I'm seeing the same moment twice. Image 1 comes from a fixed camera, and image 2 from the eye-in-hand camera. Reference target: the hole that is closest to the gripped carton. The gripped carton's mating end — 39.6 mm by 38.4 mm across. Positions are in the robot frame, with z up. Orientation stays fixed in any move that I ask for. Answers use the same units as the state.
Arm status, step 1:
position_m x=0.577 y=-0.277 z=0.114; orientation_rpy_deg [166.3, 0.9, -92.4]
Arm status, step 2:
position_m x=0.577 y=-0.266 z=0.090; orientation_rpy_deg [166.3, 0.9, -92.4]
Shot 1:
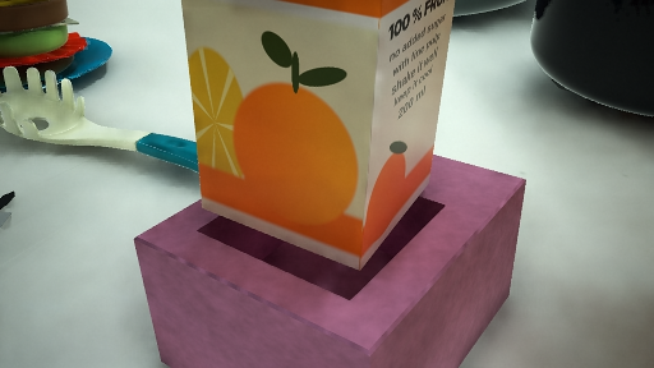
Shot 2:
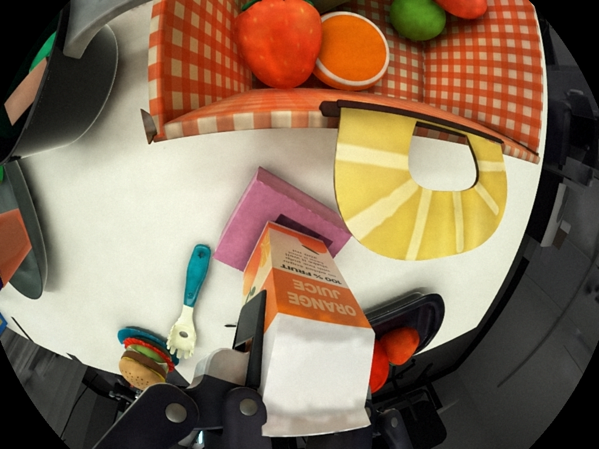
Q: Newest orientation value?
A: [166.3, 0.9, -92.4]

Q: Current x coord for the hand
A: 0.577
